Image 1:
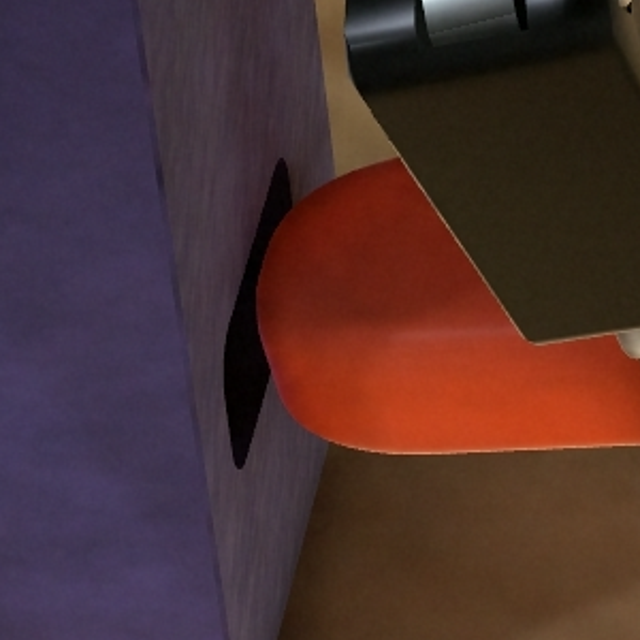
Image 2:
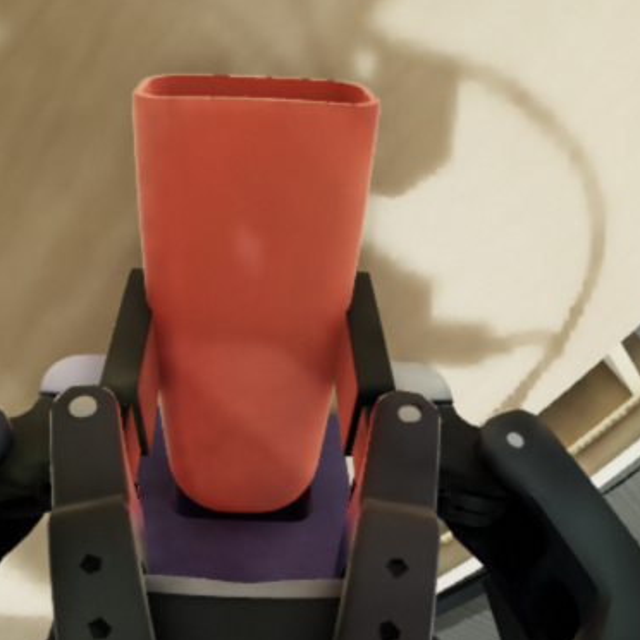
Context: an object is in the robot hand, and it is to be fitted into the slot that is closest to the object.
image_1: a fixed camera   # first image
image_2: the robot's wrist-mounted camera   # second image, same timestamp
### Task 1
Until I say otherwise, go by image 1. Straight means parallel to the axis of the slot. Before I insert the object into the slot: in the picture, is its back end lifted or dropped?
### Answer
Lifted
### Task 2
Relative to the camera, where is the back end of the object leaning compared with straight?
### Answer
Toward the camera
